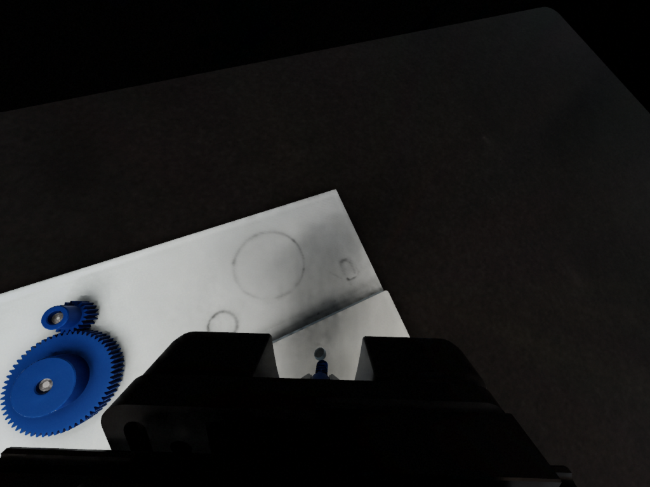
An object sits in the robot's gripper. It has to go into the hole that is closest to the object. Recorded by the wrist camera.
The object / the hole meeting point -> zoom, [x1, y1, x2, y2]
[270, 290, 370, 390]
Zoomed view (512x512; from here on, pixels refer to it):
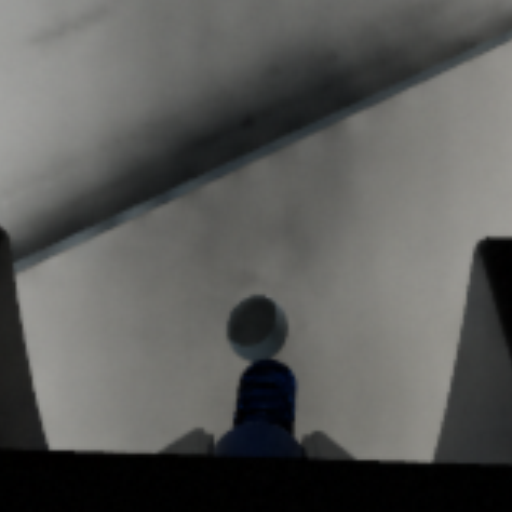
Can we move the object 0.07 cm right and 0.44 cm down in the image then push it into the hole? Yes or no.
No. That move goes the wrong way. Swing the object's rear end 12° right and 20° up in the image, pivoting on its leading end. Move the object 0.07 cm right and 0.44 cm up in the image. Then slide it straight in.
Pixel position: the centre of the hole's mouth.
[257, 328]
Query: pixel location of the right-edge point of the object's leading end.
[297, 387]
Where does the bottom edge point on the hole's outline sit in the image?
[257, 361]
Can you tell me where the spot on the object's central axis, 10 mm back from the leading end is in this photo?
[263, 431]
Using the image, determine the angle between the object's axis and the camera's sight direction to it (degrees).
33
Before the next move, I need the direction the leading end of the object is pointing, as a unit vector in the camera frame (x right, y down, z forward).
[0.05, -0.07, 1.00]
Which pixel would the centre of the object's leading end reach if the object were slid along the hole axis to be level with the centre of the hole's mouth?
[253, 360]
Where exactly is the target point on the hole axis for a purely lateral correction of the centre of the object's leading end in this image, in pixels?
[273, 350]
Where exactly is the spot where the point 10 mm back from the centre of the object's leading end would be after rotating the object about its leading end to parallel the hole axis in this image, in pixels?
[279, 403]
